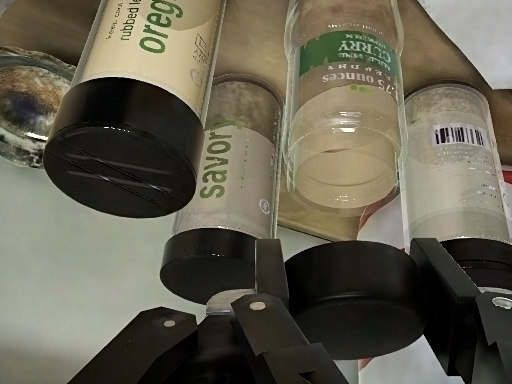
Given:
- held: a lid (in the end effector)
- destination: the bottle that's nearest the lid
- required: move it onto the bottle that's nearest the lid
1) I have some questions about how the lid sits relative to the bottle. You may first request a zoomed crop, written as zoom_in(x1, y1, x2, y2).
zoom_in(200, 50, 510, 360)
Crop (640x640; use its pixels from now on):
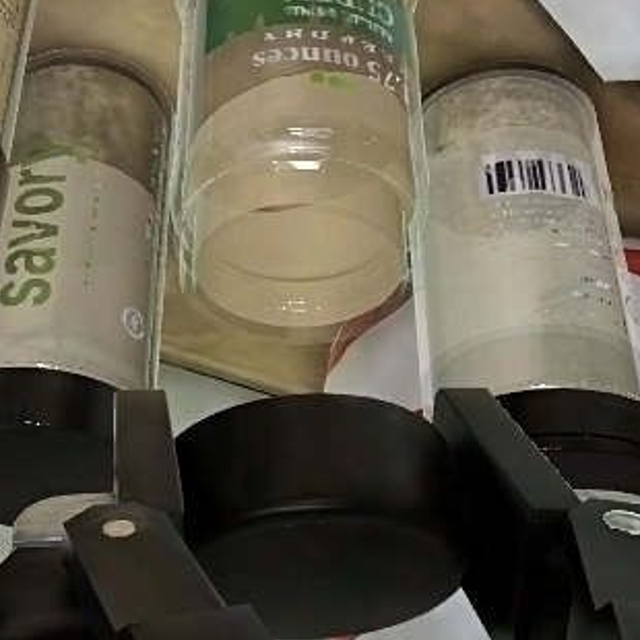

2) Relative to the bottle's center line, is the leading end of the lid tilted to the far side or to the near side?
far side

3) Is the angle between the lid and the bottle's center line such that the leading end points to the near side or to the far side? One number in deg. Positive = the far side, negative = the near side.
2
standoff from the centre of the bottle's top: 33 mm
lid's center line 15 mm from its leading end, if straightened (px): (301, 573)

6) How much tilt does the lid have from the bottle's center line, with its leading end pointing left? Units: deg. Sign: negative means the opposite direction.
5
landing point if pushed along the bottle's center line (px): (298, 279)
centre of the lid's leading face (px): (300, 471)
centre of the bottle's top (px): (298, 279)
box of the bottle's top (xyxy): [179, 203, 422, 344]
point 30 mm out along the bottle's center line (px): (300, 452)

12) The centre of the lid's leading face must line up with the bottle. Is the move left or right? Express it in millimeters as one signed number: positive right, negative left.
0
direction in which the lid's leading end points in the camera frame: [0.00, -0.79, 0.62]
